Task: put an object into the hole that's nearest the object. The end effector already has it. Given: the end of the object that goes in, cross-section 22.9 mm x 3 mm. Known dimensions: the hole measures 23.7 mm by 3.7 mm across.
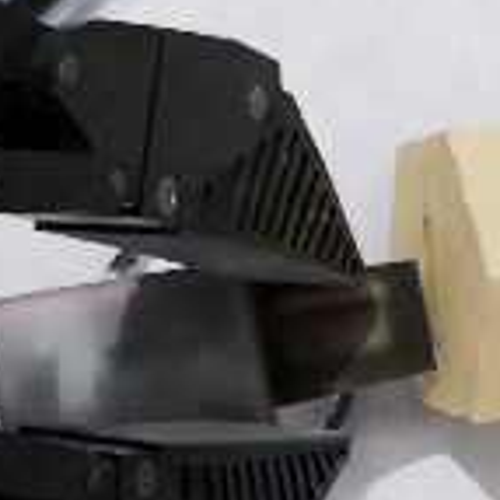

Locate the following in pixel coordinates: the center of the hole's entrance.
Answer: (431, 276)
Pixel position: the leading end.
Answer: (426, 314)
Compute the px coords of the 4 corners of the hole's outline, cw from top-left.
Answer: (423, 216), (429, 215), (440, 336), (434, 335)
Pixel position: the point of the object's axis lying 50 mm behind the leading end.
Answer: (184, 361)
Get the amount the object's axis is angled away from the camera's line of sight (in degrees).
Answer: 65°
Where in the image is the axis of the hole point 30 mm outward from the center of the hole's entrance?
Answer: (283, 292)
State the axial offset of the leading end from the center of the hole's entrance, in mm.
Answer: 1.4 mm
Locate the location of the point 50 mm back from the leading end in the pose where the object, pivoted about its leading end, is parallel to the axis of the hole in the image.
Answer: (177, 345)
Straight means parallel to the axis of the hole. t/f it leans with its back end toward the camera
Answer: true
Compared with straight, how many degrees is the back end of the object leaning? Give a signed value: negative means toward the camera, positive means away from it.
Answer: -7°
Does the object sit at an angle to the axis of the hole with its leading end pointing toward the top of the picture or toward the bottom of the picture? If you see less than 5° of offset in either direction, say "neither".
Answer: neither
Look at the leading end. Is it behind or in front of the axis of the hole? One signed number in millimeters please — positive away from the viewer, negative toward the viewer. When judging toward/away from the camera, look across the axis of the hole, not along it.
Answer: 1.6
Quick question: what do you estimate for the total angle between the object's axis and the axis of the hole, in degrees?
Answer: 8°
